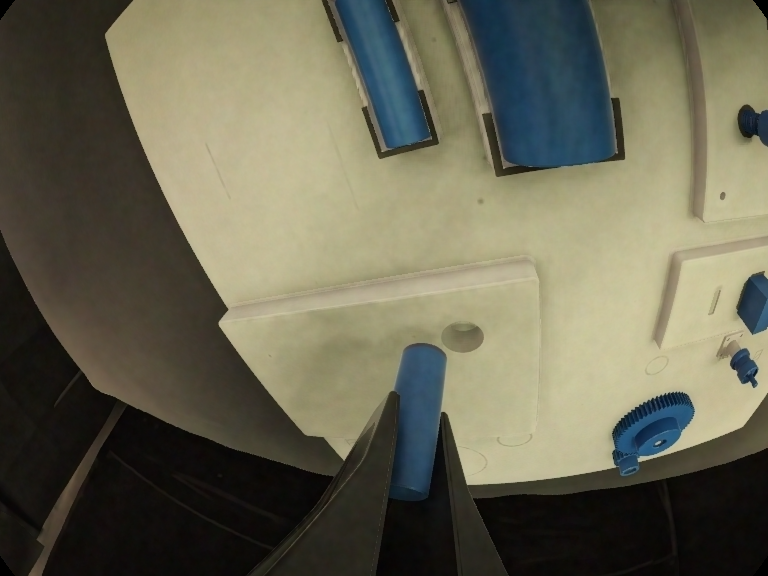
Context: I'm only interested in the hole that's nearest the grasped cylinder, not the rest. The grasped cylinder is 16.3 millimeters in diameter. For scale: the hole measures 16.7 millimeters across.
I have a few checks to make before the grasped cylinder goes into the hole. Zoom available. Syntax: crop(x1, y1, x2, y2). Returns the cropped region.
crop(270, 230, 570, 530)
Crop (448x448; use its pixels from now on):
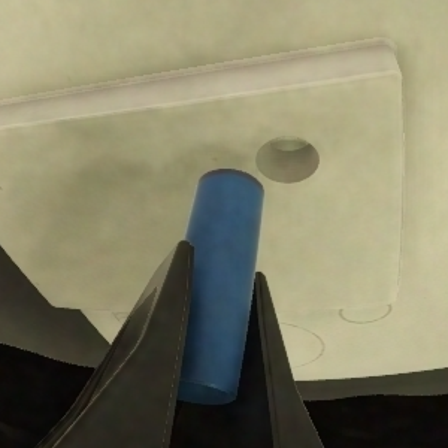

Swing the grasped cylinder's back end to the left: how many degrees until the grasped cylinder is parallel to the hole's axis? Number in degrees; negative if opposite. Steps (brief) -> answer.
Leading end at (230, 189)
30 mm back along its center line: (209, 303)
If it were straight, that would be at (213, 299)
The difference has a component of 3.3 px to the left
At about 5.04 px/mm, that's 3.3 / 5.04 = 0.7 mm
Its back end leans asin(0.7 / 30) = 1° that way, so its leading end points to the right
Answer: -1

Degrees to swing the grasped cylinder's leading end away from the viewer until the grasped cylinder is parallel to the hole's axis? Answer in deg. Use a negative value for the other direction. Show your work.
Leading end at (230, 189)
30 mm back along its center line: (209, 303)
If it were straight, that would be at (213, 299)
The difference has a component of 4.6 px away from the viewer
At about 2.42 px/mm, that's 4.6 / 2.42 = 1.9 mm
Its back end leans asin(1.9 / 30) = 4° that way, so its leading end points toward the viewer
Answer: +4

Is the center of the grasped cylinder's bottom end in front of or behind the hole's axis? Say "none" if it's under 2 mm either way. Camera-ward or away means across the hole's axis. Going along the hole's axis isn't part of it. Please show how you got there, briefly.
Leading end at (230, 189), hole at (287, 161)
Gap along the axis ≈ 15.1 mm
Pushed straight in, it lands at (236, 147)
Its miss has a component of 10.7 px toward the viewer
Scale that way ≈ 2.8 px/mm
Offset = 10.7 / 2.8 = 3.8 mm
Answer: in front

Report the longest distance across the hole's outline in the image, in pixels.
63

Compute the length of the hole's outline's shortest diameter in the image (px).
46

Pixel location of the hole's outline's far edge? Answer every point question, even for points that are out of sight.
(284, 183)

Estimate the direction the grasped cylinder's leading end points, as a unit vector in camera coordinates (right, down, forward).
[0.21, -0.62, 0.75]
